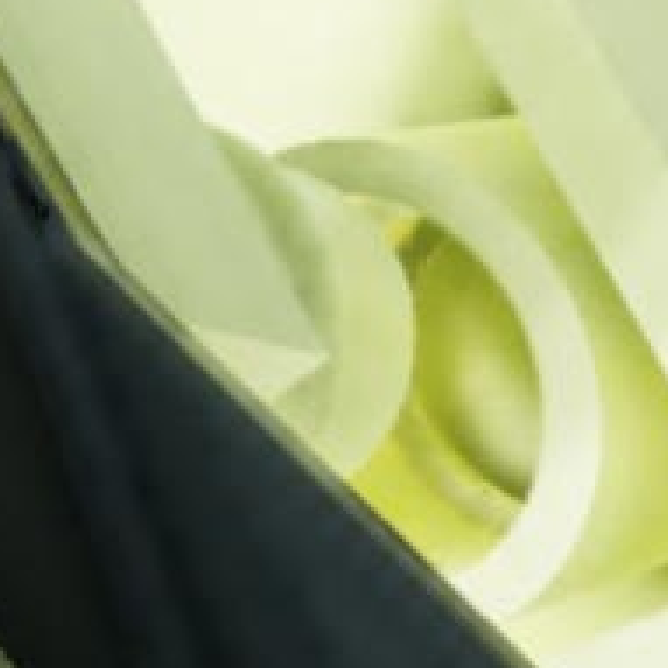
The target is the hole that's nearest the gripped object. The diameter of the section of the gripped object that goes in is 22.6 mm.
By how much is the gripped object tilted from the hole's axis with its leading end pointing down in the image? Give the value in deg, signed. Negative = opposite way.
+15
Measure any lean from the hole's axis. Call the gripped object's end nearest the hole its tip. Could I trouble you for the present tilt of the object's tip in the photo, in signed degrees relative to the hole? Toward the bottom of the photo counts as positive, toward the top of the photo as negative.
+15°
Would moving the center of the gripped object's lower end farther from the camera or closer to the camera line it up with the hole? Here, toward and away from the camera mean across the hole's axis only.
Closer
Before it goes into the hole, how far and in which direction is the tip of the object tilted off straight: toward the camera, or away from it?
6° away from the camera
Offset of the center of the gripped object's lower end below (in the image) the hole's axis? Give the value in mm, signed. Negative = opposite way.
-4
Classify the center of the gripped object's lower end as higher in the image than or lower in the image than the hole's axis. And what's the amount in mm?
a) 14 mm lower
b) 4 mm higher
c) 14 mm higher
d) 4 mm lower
b
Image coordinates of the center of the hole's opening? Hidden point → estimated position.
(359, 391)
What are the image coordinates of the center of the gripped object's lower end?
(273, 343)
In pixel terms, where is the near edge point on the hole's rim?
(534, 353)
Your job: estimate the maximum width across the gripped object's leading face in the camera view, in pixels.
333
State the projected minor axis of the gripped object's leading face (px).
279
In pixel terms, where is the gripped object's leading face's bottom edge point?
(295, 509)
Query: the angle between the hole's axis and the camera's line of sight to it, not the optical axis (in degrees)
36
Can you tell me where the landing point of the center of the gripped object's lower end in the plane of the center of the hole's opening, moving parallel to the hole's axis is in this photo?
(325, 332)
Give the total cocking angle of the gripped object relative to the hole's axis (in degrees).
16
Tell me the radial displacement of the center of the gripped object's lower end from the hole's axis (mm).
4
